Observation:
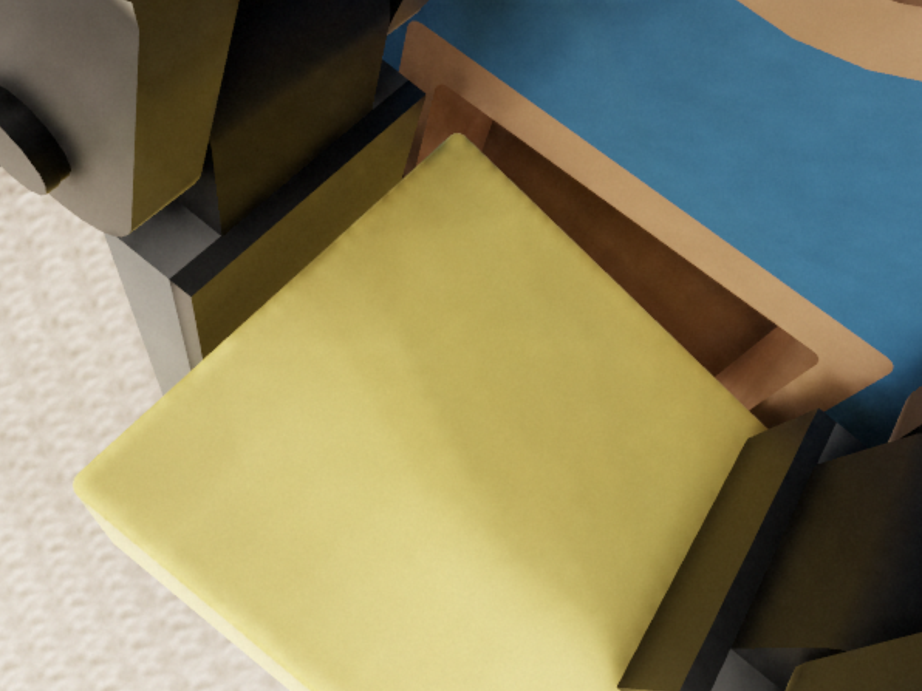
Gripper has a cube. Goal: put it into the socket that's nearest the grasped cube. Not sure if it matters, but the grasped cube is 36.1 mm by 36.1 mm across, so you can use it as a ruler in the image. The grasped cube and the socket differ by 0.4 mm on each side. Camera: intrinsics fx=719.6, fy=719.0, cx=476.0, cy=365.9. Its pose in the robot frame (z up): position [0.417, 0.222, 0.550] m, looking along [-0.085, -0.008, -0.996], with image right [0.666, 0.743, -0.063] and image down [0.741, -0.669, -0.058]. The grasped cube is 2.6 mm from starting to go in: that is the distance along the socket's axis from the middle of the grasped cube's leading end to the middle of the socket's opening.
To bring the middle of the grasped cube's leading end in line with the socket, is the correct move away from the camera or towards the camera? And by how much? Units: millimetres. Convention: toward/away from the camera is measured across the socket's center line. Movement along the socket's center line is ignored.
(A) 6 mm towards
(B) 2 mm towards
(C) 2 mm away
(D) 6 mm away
B
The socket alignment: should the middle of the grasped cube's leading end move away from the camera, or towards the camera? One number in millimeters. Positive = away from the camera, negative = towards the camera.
-2
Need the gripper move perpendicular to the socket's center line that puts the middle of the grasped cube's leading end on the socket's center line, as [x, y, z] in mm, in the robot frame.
[0.0, 1.1, 1.8]
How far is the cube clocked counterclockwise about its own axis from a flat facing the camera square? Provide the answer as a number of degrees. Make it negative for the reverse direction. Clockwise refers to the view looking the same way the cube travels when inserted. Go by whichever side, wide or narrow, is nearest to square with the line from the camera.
-9
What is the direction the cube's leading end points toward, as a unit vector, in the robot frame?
[-0.17, 0.87, -0.47]
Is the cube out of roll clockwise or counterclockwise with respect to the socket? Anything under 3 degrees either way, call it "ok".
Clockwise
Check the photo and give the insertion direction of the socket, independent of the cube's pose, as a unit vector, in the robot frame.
[-0.16, 0.86, -0.49]
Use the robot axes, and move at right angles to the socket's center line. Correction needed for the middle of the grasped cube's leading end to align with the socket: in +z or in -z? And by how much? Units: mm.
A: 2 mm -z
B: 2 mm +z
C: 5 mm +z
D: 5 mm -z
B
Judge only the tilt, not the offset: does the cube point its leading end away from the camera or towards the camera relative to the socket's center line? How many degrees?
Towards, 2 degrees
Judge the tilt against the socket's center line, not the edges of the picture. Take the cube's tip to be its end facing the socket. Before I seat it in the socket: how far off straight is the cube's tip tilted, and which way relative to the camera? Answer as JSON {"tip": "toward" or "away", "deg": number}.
{"tip": "toward", "deg": 2}
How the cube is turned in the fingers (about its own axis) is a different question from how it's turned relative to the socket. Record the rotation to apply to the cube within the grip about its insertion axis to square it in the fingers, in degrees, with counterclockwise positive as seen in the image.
+8°
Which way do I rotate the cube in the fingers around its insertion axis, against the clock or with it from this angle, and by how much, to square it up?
Against the clock, 8°
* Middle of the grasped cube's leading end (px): (525, 356)
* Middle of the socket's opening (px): (547, 330)
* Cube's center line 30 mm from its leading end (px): (328, 605)
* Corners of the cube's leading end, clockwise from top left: (459, 124), (786, 440), (565, 497), (349, 299)
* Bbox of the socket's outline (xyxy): [378, 79, 824, 498]
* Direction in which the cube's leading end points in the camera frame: [0.56, -0.68, 0.47]
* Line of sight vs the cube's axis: 59 degrees
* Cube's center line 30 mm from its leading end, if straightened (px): (328, 603)
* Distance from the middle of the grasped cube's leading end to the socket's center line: 2 mm
